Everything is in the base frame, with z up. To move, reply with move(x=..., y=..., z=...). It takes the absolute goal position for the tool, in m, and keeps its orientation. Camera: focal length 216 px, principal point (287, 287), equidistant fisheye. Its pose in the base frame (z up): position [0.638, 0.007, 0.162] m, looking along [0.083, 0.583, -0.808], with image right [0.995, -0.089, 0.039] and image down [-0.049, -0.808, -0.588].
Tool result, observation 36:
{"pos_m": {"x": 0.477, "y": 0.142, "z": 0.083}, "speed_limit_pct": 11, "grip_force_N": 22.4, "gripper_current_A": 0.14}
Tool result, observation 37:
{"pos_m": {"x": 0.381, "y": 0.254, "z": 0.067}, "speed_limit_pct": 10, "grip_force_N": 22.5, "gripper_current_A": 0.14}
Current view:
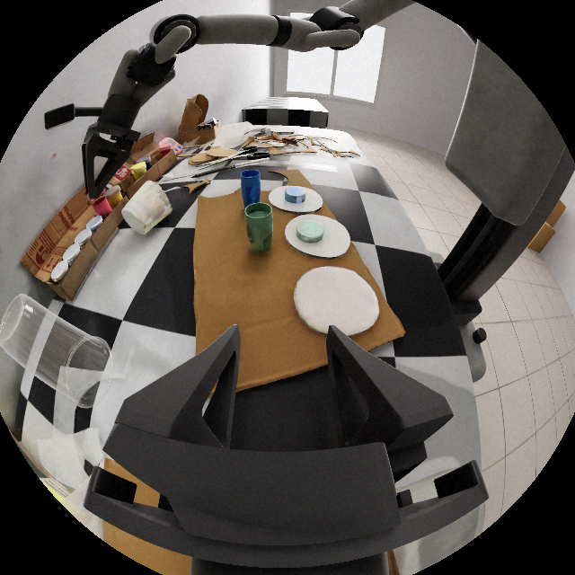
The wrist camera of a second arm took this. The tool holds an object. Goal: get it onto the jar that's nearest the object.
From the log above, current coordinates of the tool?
{"x": 0.381, "y": 0.254, "z": 0.067}
